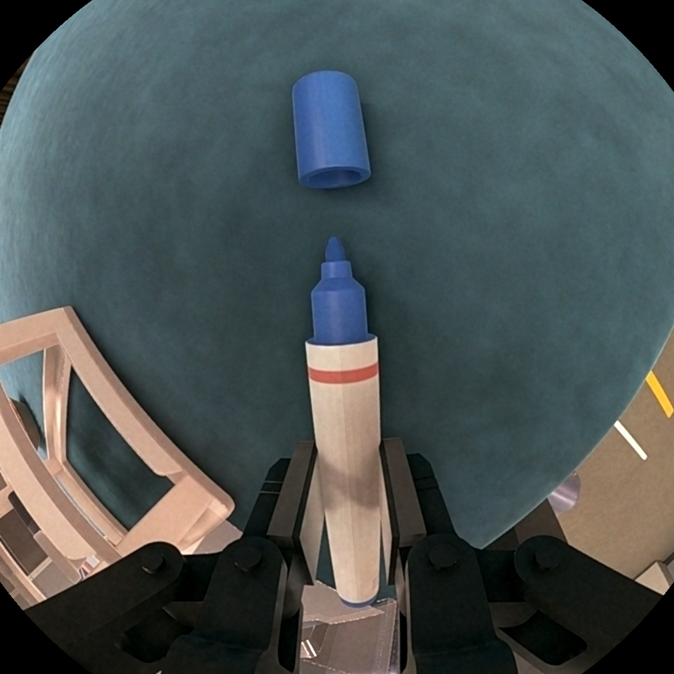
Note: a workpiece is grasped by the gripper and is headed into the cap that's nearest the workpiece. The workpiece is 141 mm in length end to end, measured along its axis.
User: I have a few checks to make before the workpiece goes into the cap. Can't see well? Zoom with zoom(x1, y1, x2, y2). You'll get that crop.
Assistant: zoom(140, 90, 440, 390)
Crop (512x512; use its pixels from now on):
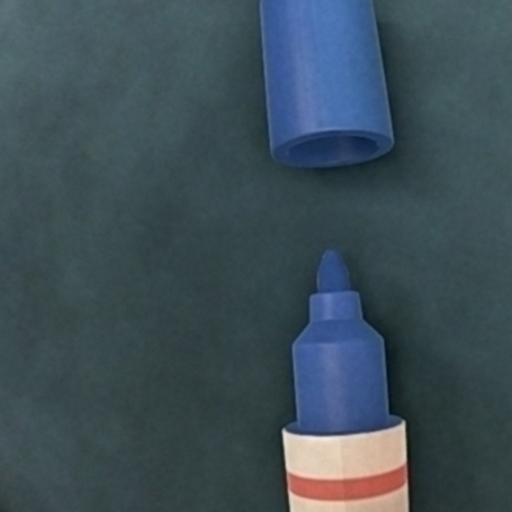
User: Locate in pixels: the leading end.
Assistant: (331, 249)
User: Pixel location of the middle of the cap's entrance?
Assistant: (332, 151)
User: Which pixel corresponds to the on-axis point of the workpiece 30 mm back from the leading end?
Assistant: (345, 452)
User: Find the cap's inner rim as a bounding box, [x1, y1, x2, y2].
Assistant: [287, 136, 377, 163]
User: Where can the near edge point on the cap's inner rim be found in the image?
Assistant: (331, 136)
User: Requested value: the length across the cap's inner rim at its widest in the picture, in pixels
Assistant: 91 px
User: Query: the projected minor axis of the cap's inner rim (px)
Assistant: 26 px
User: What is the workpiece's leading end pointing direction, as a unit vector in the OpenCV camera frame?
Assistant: [-0.07, -0.98, -0.16]
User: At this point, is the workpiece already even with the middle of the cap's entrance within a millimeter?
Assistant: No
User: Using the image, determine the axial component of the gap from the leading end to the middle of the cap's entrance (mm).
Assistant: 16.4 mm
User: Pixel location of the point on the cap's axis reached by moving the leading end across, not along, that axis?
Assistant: (343, 251)
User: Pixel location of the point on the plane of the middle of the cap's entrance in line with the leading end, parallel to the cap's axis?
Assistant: (320, 144)
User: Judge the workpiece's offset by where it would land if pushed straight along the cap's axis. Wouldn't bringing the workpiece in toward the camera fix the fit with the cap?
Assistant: No
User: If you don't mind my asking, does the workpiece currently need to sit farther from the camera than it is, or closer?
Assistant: farther
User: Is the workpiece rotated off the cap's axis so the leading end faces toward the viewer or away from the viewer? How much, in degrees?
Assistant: Away, 4 deg
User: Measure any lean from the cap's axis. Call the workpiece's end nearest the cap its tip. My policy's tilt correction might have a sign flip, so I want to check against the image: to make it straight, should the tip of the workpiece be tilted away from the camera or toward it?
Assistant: The tip should be tilted toward the camera.
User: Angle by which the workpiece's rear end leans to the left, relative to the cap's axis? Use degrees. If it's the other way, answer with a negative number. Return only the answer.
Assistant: 1
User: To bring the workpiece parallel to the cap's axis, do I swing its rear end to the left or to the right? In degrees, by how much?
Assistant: Right, 1 deg
